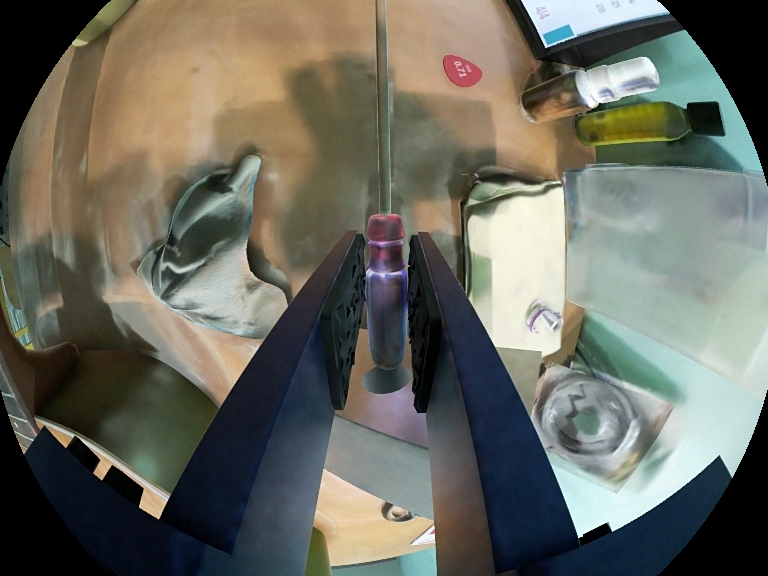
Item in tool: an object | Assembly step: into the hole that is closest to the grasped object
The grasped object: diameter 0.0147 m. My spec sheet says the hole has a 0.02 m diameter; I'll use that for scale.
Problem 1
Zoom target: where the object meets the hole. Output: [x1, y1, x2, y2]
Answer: [240, 260, 430, 450]
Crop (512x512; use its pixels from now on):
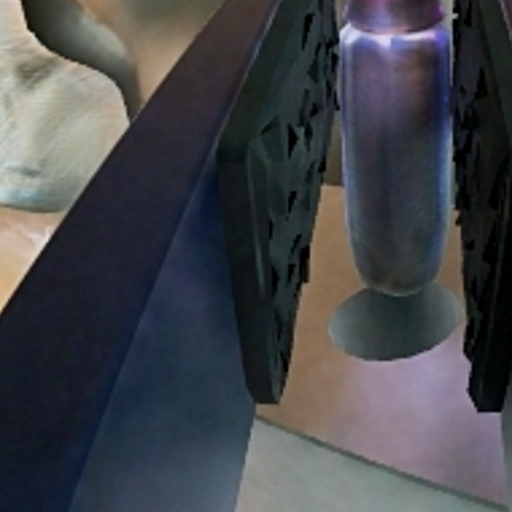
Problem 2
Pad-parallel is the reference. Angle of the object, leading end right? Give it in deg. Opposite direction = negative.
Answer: 2
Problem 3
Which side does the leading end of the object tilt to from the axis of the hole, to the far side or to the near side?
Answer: Far side
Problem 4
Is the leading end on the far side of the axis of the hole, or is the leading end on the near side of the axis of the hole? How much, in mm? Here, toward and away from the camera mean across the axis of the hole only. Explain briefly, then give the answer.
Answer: Leading end at (398, 275), hole at (394, 317)
Gap along the axis ≈ 5.9 mm
Pushed straight in, it lands at (404, 306)
Its miss has a component of 9.1 px to the far side
Scale that way ≈ 3.84 px/mm
Offset = 9.1 / 3.84 = 2.4 mm
Answer: Far side, 2.4 mm
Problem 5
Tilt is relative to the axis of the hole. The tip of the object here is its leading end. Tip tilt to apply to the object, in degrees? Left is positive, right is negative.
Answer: -8°
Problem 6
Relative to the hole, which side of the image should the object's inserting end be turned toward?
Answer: Right
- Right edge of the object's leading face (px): (440, 271)
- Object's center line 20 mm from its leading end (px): (396, 155)
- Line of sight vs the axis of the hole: 54 degrees
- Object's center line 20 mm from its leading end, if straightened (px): (374, 154)
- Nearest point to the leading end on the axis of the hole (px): (388, 286)
